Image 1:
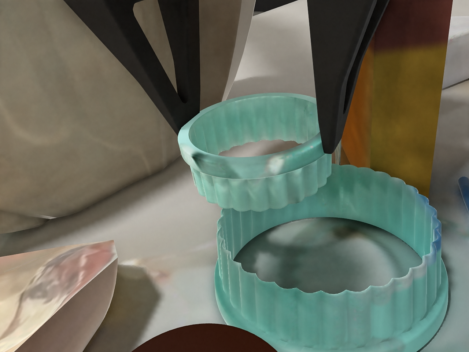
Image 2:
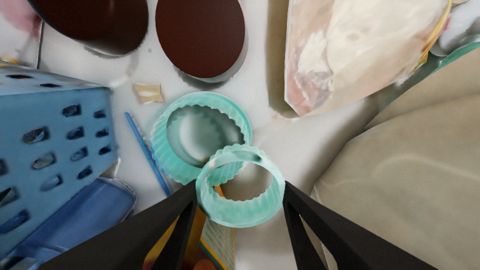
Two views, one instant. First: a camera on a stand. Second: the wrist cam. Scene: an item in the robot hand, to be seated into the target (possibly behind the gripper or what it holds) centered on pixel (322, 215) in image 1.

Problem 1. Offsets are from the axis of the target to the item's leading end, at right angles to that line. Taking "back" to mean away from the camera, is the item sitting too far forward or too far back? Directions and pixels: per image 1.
too far back
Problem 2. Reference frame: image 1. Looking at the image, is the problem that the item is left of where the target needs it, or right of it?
It's left of it.
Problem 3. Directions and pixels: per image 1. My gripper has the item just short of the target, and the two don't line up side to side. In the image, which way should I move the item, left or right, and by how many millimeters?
Right, 23.2 mm
